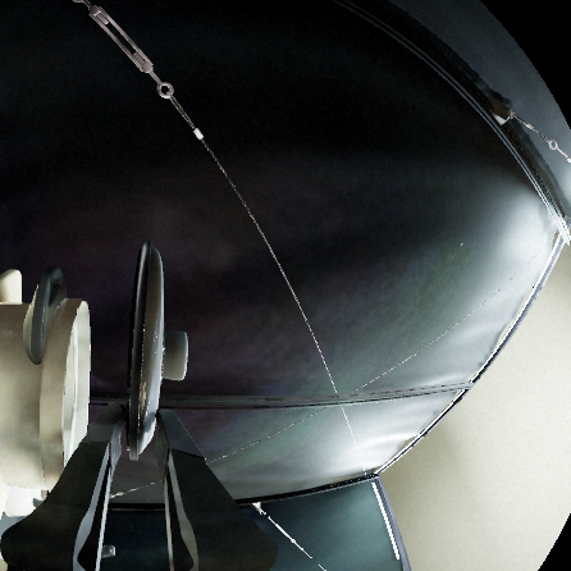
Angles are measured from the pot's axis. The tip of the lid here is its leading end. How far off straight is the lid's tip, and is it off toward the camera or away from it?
5°, away from the camera
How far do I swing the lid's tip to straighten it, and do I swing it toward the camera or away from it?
5°, toward the camera
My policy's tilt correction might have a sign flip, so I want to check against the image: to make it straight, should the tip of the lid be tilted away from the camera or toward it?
The tip should be tilted toward the camera.
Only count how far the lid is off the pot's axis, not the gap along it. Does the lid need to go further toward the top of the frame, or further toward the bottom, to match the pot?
Further toward the bottom
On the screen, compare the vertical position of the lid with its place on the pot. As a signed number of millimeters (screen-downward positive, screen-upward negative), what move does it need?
+30.6 mm
